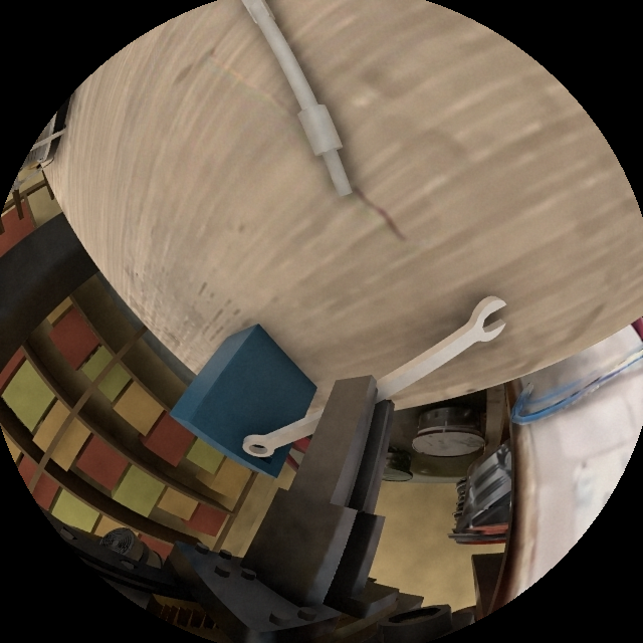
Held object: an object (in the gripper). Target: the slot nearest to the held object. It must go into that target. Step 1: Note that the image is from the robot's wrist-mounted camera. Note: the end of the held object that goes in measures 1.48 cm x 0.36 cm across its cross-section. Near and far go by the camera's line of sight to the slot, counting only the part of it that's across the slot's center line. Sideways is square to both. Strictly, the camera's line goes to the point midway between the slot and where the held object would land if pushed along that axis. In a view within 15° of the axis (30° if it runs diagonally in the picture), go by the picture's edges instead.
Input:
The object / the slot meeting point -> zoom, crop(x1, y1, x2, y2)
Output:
crop(190, 390, 350, 550)
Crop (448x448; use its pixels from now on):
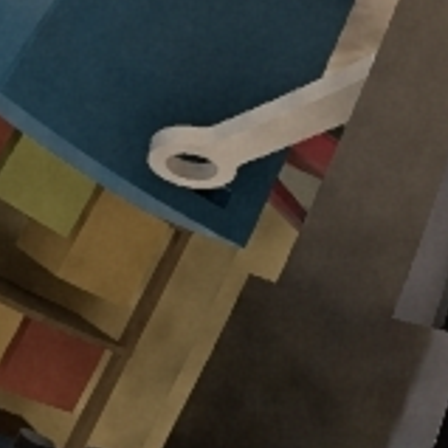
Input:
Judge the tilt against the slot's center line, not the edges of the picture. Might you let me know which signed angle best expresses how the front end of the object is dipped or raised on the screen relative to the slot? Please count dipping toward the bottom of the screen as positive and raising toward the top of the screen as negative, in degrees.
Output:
+26°
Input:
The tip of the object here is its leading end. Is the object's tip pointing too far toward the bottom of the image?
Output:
Yes
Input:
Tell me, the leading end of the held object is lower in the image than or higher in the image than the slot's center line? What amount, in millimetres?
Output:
Higher, 1 mm
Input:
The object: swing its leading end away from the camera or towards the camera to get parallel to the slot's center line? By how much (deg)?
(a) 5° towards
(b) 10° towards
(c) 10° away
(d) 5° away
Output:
d
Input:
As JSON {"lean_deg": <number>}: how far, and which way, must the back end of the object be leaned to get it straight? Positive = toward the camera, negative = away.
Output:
{"lean_deg": 5}
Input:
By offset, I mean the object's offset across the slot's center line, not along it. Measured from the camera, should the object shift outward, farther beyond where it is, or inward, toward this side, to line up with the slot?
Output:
Outward
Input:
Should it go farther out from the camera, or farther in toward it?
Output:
Farther out from the camera, 11 mm.
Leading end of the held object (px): (163, 169)
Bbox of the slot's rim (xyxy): [166, 155, 233, 210]
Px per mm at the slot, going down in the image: 5.0
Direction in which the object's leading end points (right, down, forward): [-0.81, 0.53, 0.23]
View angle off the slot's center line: 37°
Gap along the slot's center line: 4 mm
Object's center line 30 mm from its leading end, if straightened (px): (279, 200)
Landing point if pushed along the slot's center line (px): (152, 165)
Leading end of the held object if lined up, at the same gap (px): (213, 187)
